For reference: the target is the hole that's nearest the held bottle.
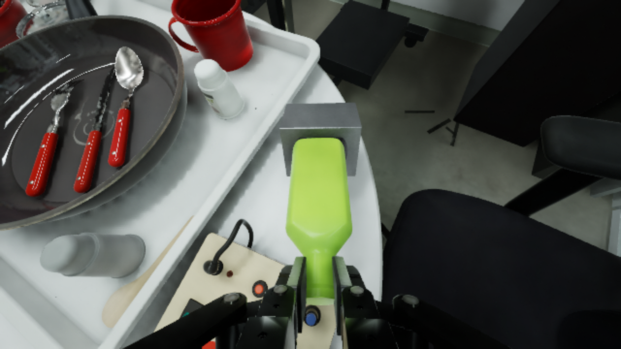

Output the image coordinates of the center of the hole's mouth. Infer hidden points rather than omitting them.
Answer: (320, 152)
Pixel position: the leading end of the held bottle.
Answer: (318, 150)
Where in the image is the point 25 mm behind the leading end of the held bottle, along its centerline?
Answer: (318, 171)
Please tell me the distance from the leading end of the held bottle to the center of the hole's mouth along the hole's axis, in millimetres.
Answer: 4.1 mm
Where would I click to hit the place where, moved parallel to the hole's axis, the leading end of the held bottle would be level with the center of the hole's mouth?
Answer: (318, 147)
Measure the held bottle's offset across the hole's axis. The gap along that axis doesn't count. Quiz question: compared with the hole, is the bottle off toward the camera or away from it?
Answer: Toward it
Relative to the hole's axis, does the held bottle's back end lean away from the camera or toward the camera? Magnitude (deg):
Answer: Away, 8°
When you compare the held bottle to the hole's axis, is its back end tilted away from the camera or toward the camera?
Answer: Away
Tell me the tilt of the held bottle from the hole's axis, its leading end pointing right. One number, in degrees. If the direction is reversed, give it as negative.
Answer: -1
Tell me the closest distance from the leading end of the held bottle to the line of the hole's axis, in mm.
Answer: 5.4 mm
